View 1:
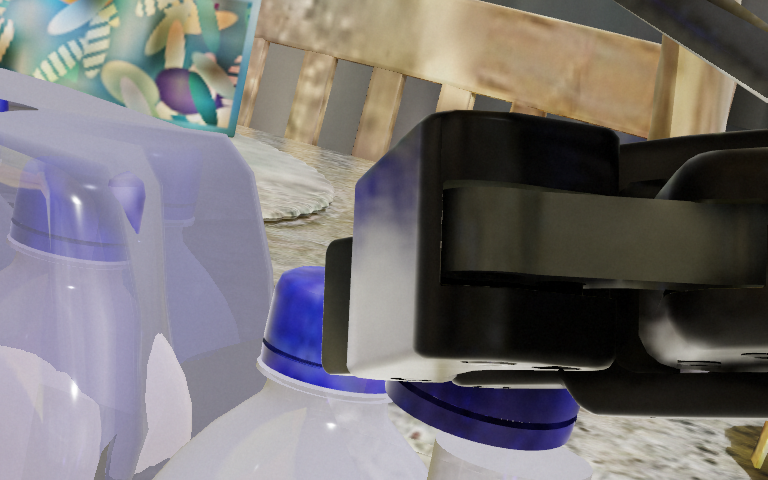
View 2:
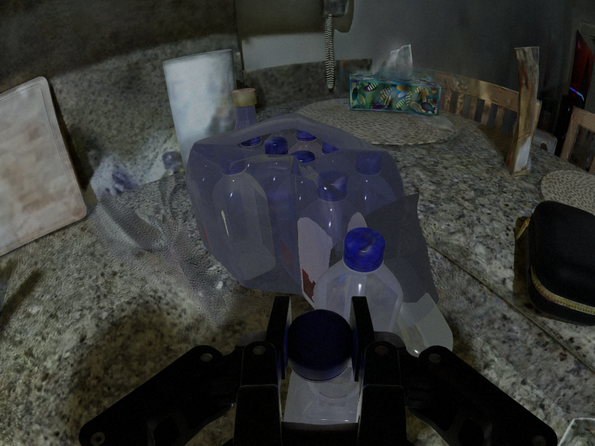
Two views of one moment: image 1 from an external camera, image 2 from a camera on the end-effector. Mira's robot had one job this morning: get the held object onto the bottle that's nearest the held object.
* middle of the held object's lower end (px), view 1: (477, 409)
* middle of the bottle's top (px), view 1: (514, 452)
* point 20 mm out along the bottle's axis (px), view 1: (541, 334)
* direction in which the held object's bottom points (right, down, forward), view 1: [-0.26, 0.93, 0.25]
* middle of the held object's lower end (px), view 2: (319, 353)
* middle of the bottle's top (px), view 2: (337, 361)
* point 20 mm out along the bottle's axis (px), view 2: (339, 340)
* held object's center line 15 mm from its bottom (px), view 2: (319, 340)
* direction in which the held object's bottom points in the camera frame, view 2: [0.06, 0.75, 0.66]
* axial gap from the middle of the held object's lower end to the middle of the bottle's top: 0.0068 m
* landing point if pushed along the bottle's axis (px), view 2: (319, 360)
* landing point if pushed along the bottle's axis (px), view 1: (468, 450)
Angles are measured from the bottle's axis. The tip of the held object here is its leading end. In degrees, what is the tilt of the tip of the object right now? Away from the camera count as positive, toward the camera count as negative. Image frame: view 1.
+4.7°
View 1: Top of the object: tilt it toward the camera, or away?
Away
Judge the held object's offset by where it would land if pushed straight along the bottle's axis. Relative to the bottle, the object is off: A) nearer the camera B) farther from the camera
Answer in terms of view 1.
A
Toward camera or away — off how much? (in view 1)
5.1 mm toward the camera.
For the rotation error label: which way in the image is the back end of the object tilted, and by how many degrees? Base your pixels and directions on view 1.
Right, 3.5°
